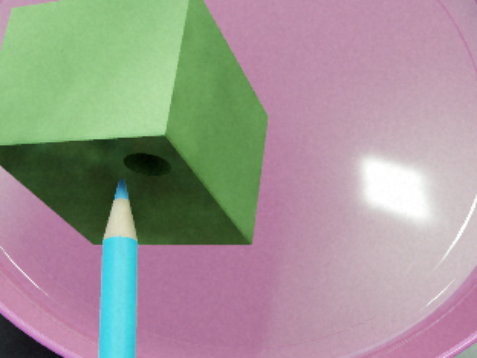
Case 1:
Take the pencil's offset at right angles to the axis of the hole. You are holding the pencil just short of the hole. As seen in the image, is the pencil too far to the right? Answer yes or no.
No
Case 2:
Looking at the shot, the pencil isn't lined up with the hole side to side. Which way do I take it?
Right
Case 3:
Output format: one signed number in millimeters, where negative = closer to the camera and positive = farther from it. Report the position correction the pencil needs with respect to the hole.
-5
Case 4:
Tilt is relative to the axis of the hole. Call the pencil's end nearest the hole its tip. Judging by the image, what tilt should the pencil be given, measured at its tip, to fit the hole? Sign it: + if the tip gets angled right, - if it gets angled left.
8.6°
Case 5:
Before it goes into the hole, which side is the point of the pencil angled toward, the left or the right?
It's angled toward the left.
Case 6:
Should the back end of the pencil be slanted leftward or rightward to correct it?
It should be slanted leftward.
